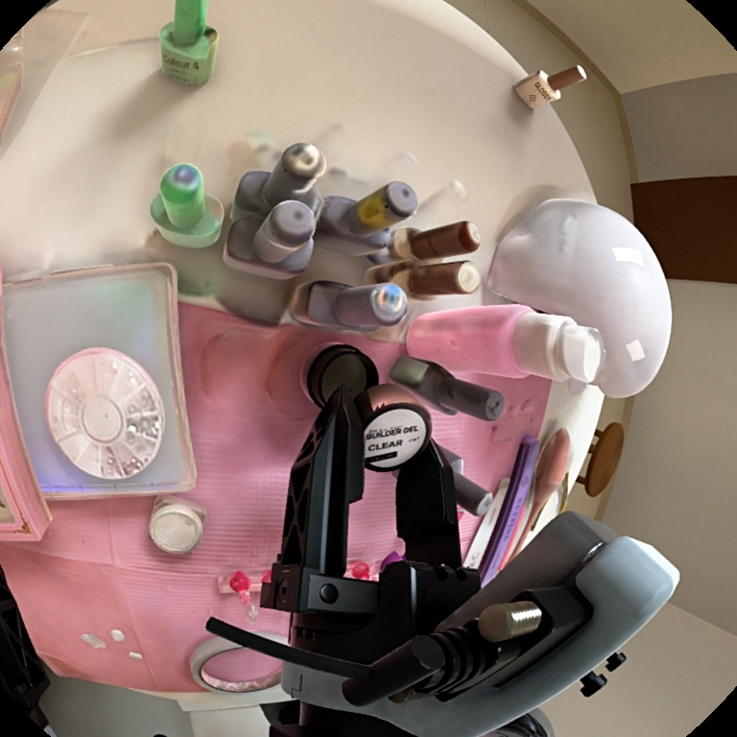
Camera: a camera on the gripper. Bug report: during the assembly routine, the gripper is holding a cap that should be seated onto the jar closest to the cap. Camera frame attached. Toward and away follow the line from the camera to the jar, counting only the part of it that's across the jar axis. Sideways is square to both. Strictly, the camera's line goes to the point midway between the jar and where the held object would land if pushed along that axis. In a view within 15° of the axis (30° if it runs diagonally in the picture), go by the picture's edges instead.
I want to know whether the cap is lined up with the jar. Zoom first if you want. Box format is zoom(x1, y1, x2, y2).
zoom(270, 300, 470, 500)
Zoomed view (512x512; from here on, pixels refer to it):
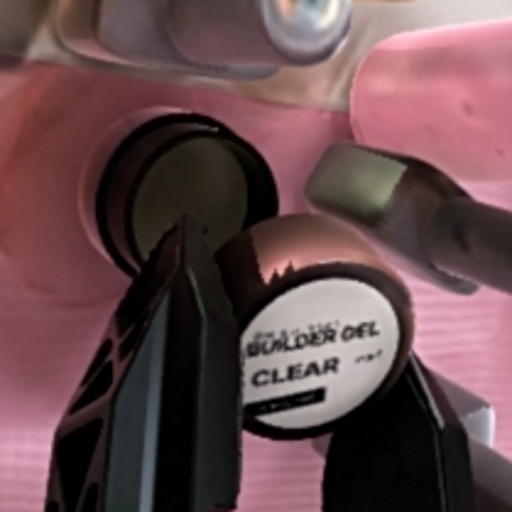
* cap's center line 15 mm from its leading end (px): [316, 356]
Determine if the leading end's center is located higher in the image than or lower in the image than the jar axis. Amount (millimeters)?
lower, 7 mm
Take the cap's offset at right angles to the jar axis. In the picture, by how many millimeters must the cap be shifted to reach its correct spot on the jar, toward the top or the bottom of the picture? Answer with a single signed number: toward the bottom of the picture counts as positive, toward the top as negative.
-7 mm
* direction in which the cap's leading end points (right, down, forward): [-0.30, -0.40, 0.87]
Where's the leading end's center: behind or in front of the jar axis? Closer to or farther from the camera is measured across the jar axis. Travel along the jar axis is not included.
behind
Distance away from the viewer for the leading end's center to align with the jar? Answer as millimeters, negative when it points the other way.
-11
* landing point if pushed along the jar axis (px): [229, 273]
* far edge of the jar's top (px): [269, 251]
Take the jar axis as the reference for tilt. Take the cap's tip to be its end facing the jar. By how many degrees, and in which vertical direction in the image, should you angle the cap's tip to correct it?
16° down
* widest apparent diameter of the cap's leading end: 210 px
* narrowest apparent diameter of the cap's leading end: 166 px
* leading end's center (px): [285, 307]
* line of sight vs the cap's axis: 38 degrees
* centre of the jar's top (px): [205, 214]
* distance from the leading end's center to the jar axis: 13 mm
